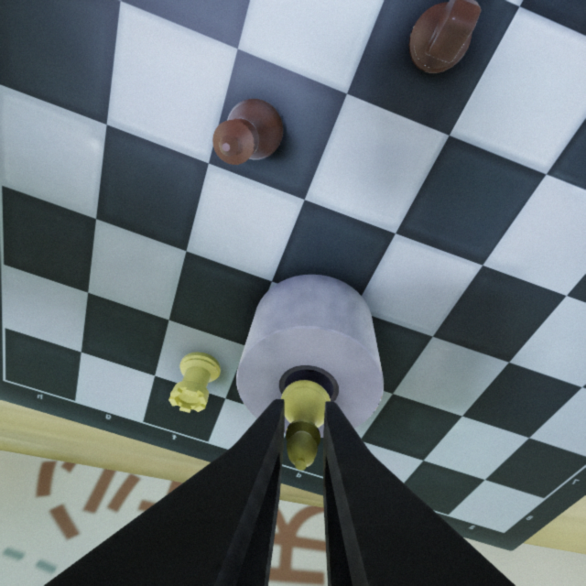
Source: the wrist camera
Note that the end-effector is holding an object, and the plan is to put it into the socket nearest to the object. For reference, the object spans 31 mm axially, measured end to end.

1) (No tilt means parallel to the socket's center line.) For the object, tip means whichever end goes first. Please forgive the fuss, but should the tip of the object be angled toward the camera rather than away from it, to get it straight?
Yes

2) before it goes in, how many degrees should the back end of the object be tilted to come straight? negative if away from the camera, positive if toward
-17.5°
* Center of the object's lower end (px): x=305, y=402
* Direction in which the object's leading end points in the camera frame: [0.05, -0.20, 0.98]

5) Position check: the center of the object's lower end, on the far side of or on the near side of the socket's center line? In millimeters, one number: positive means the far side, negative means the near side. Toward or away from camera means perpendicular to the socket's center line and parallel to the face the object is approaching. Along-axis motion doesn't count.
-0.2
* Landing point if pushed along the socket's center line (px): x=306, y=387
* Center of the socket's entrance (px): x=308, y=388

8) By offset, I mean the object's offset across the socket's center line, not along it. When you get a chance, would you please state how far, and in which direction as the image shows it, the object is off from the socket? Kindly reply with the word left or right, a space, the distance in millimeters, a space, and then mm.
left 0.7 mm

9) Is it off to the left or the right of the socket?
left

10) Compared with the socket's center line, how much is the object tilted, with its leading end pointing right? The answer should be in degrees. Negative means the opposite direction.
-0.9
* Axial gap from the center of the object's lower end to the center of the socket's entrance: 6.9 mm
